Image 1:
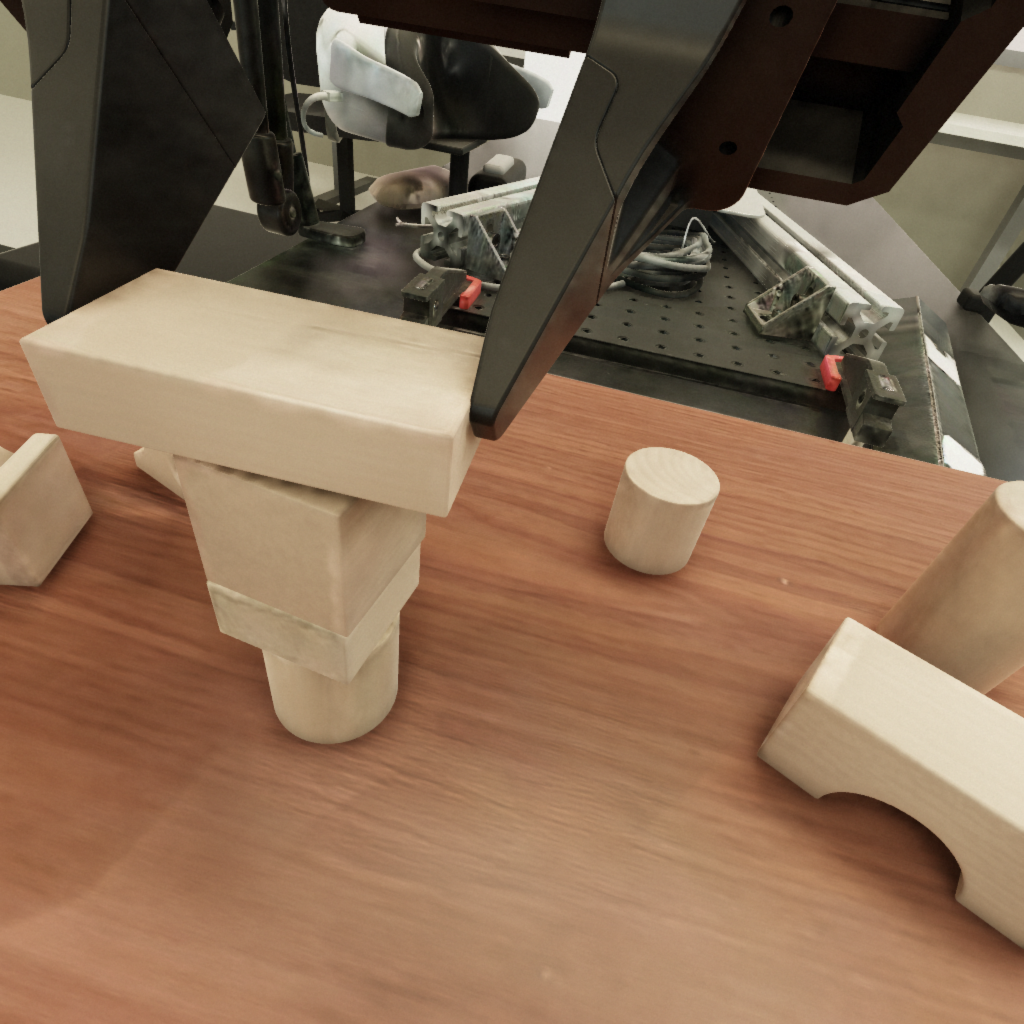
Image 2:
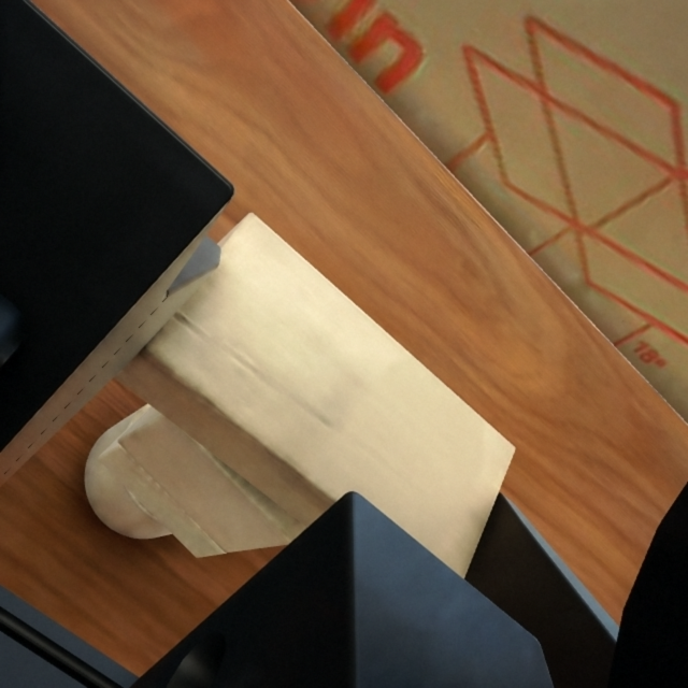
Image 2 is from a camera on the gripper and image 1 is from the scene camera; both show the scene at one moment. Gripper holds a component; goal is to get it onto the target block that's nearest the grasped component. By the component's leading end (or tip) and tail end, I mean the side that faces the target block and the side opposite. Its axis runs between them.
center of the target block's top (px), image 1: (312, 435)
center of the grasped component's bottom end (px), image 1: (293, 420)
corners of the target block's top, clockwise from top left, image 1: (167, 454), (287, 373), (434, 419), (344, 516)
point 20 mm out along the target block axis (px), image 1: (300, 319)
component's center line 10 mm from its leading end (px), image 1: (285, 365)
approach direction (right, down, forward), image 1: [-0.13, 0.76, 0.64]
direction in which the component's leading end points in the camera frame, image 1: [-0.12, 0.74, 0.66]
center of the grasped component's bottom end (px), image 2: (308, 424)
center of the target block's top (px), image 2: (287, 417)
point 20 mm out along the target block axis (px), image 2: (351, 390)
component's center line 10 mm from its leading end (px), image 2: (340, 411)
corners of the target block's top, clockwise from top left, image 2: (278, 297), (391, 420), (297, 547), (165, 413)
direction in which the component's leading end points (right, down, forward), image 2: [-0.53, 0.28, 0.80]
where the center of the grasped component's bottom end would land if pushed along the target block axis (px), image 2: (301, 426)
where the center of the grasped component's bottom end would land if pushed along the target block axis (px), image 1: (294, 432)
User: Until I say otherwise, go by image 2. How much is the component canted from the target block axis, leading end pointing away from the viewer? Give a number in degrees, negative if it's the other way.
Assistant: -1
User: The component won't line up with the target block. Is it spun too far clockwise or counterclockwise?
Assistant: It's spun 8° too far counterclockwise.
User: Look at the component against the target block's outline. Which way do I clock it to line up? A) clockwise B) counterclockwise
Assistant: A
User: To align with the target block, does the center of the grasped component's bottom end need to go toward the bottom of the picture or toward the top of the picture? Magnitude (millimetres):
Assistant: up, 2.4 mm
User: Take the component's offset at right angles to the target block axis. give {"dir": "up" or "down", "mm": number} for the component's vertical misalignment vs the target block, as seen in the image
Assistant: {"dir": "down", "mm": 2.4}
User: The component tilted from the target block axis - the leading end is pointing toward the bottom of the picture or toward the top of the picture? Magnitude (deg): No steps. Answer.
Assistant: down, 1°
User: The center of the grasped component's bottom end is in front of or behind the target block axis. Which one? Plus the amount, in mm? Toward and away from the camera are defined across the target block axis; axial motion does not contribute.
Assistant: behind, 1.8 mm
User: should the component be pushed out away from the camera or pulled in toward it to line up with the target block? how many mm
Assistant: pulled in toward the camera, 1.8 mm
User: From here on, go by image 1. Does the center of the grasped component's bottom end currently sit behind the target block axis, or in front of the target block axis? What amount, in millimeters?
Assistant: behind, 1.3 mm
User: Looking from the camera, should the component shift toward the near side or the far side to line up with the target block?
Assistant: Near side
